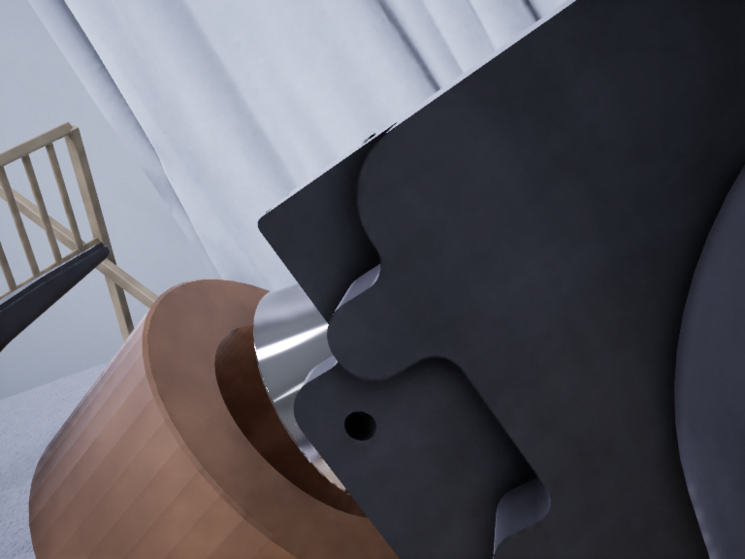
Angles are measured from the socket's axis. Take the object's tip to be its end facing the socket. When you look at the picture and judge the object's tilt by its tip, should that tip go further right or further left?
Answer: The tip should go further right.
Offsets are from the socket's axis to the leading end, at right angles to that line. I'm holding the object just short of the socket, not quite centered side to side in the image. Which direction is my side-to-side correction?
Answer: Rightward.
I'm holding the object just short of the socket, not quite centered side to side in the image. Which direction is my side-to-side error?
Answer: Leftward.
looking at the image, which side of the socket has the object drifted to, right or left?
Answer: left
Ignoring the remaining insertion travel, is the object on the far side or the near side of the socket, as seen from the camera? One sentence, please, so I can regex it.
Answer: It is on the near side.
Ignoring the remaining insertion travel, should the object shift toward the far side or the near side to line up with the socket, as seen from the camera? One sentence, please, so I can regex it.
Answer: It should shift toward the far side.
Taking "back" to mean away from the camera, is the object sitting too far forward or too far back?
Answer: too far forward
